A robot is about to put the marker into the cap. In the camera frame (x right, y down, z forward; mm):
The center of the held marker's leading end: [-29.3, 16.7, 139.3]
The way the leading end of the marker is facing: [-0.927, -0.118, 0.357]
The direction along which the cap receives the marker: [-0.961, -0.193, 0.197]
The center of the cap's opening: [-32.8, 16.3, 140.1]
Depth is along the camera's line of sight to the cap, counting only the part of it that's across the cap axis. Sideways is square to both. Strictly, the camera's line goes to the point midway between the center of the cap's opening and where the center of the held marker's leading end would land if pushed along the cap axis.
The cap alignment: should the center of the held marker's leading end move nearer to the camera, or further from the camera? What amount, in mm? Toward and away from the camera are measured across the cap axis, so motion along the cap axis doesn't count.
further, 0.2 mm

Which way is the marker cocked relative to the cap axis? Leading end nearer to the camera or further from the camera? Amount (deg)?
further, 10 deg

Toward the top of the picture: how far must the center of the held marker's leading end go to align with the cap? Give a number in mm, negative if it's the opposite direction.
-0.2

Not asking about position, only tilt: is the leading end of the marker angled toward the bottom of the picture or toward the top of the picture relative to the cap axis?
down
